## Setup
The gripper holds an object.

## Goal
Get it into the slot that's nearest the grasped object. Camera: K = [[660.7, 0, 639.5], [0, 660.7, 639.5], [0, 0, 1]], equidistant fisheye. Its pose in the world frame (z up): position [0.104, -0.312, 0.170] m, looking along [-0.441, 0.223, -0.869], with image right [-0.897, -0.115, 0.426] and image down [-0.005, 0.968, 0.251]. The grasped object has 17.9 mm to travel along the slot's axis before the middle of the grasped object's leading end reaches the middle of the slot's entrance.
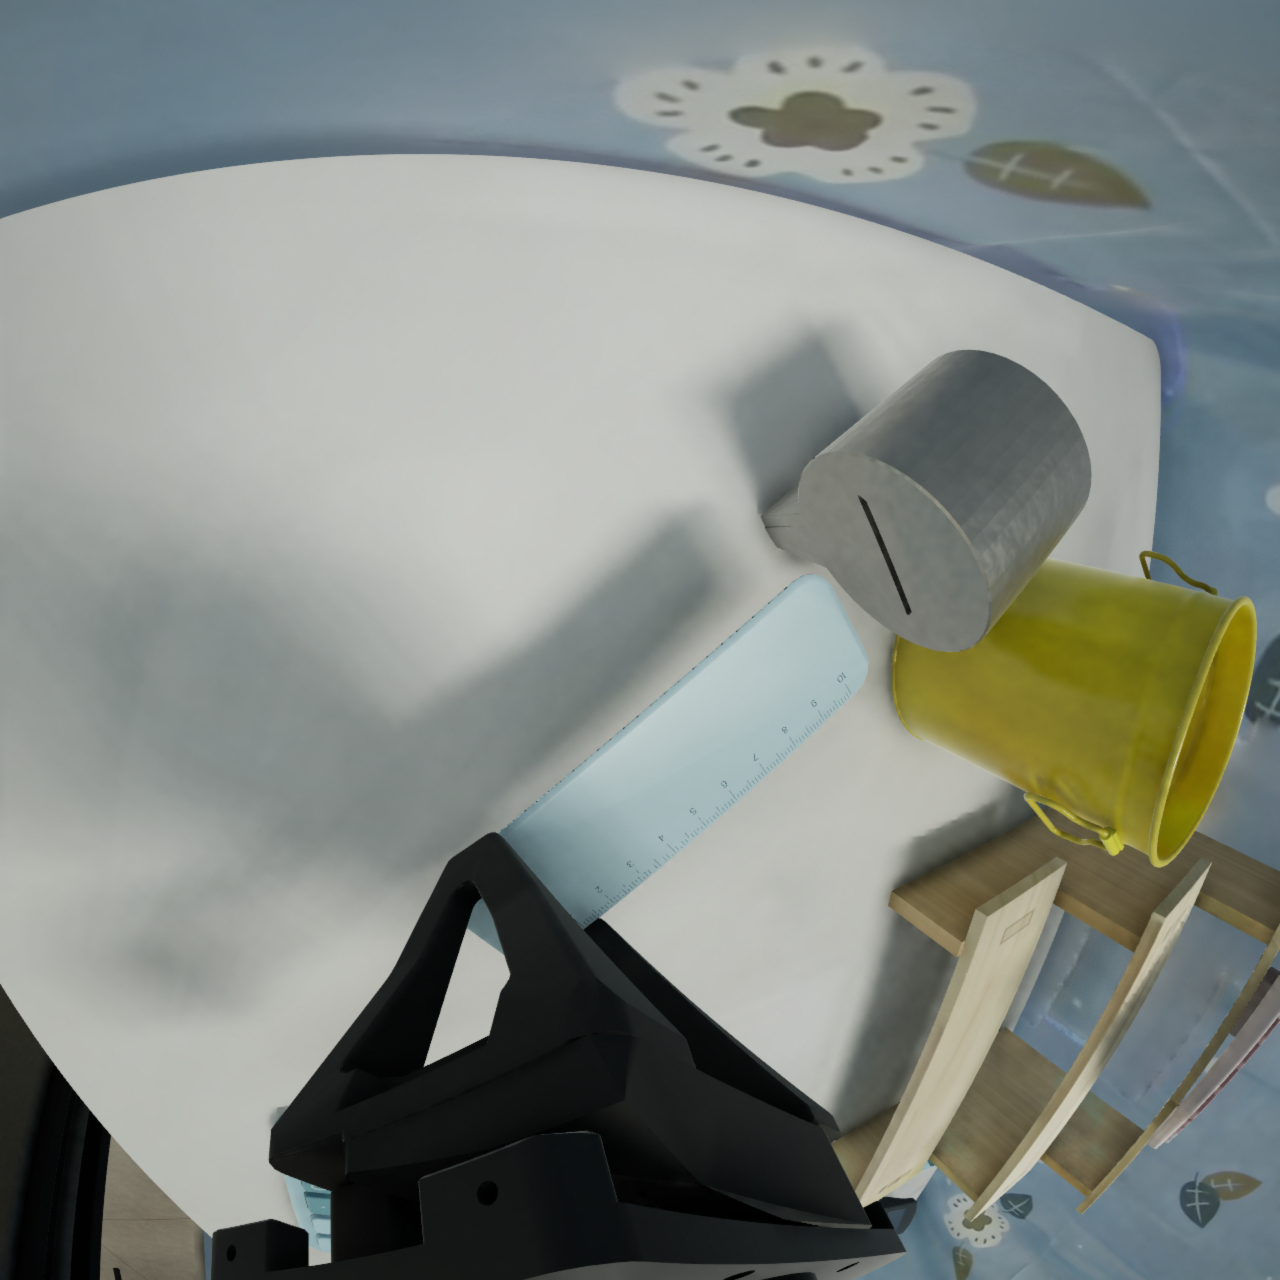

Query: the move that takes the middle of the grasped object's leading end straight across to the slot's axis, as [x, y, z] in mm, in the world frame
[3.9, -4.4, 0.3]
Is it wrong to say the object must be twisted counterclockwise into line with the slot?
Yes
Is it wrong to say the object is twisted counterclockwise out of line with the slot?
No
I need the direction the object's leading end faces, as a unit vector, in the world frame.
[-0.73, -0.68, 0.07]
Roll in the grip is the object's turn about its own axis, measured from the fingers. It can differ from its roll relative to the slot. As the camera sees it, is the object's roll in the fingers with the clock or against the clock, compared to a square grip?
against the clock
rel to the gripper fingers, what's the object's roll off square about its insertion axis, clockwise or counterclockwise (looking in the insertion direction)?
counterclockwise
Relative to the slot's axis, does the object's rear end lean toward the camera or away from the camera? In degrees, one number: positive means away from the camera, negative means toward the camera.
+4
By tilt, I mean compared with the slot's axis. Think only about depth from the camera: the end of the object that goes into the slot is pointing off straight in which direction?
Toward the camera
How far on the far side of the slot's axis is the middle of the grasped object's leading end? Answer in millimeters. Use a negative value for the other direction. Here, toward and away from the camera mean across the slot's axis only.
+4.0
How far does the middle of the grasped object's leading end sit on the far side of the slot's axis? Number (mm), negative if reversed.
+4.0
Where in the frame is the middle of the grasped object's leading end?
(850, 620)
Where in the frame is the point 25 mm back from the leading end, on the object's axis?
(779, 686)
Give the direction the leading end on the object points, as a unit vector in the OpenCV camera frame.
[0.76, -0.64, 0.11]
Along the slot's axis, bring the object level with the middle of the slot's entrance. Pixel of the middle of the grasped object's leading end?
(894, 576)
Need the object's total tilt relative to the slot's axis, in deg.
4 degrees
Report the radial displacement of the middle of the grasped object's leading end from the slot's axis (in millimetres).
5.9 mm
